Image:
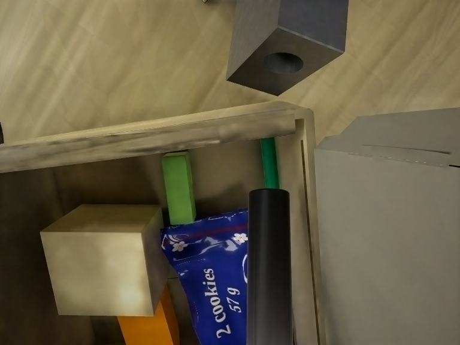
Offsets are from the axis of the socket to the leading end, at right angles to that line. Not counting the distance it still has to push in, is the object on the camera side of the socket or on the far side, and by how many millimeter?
On the camera side, 2 mm.

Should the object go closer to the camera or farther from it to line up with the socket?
Farther

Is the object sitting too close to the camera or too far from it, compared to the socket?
Too close

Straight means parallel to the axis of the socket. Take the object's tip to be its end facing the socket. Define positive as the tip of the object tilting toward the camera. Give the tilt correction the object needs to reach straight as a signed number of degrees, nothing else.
4

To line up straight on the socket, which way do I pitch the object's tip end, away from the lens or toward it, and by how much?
Toward the lens, 4°

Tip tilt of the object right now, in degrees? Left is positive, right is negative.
+7°

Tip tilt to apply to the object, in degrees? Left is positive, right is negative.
-7°

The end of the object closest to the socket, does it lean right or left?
It leans left.
